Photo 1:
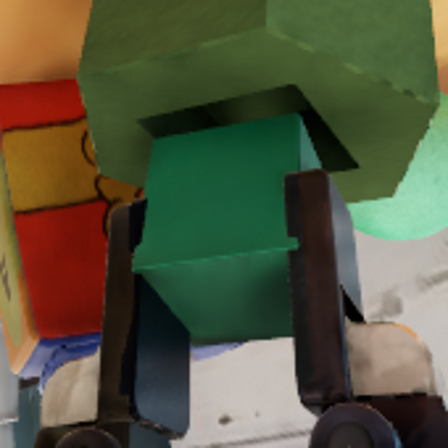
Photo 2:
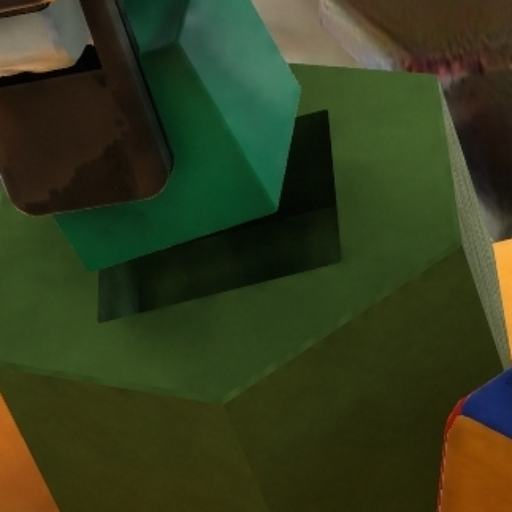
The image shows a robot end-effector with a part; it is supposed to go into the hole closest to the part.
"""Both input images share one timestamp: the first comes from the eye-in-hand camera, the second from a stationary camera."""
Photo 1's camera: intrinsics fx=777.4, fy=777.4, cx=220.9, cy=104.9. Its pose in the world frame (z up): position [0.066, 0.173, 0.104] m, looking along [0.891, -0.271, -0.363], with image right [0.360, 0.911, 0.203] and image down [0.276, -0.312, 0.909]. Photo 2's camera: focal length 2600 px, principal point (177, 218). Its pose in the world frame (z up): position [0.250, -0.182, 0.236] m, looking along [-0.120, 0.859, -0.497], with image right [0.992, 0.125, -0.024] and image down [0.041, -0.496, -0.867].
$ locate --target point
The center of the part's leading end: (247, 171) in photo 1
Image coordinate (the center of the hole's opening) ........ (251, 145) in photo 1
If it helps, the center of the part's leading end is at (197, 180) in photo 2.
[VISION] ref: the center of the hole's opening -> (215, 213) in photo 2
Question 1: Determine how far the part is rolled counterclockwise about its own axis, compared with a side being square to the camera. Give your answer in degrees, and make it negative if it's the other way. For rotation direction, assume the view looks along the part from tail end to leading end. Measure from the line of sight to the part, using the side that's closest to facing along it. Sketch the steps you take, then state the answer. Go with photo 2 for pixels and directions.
Across its leading end, its midline runs from (106, 210) to (291, 149)
Square to the camera, that would run from (107, 235) to (287, 125)
So it's rolled about 25° clockwise
=> -25
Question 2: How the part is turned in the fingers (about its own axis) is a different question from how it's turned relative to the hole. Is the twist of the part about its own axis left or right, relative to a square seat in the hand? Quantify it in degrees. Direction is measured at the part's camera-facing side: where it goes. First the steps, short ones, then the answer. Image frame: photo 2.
Across its leading end, its midline runs from (106, 210) to (291, 149)
Square in the fingers, that would run from (106, 211) to (291, 148)
So it's rolled about 1° left
=> Left, 1 degree
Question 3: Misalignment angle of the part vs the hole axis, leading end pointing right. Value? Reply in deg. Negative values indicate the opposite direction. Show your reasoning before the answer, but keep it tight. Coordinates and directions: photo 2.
Leading end at (197, 180)
10 mm back along its center line: (164, 125)
If it were straight, that would be at (174, 125)
The difference has a component of 10.1 px left
At about 7.31 px/mm, that's 10.1 / 7.31 = 1.4 mm
Its tail end leans asin(1.4 / 10) = 8° that way, so its leading end points right
=> +8
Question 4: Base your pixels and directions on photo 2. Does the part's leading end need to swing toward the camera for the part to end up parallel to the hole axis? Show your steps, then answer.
Leading end at (197, 180)
10 mm back along its center line: (164, 125)
If it were straight, that would be at (174, 125)
The difference has a component of 5.2 px away from the camera
At about 4.17 px/mm, that's 5.2 / 4.17 = 1.2 mm
Its tail end leans asin(1.2 / 10) = 7° that way, so its leading end points toward the camera
=> No
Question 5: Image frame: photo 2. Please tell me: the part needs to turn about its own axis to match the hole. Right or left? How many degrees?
Right, 8 degrees
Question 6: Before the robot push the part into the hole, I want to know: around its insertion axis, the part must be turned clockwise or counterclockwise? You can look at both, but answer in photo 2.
Counterclockwise
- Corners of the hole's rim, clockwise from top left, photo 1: (134, 120), (294, 83), (361, 168), (217, 192)
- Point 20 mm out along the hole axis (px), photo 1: (245, 236)
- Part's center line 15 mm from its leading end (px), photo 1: (244, 234)
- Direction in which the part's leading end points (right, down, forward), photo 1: [0.07, -0.73, 0.68]
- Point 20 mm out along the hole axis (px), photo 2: (171, 104)
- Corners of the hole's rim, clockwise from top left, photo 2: (100, 168), (328, 108), (341, 262), (97, 324)
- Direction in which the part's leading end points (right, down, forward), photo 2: [0.46, 0.74, 0.48]
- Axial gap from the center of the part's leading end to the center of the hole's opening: 6.4 mm
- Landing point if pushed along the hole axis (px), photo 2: (211, 214)
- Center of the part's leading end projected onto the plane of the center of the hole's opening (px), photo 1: (249, 143)
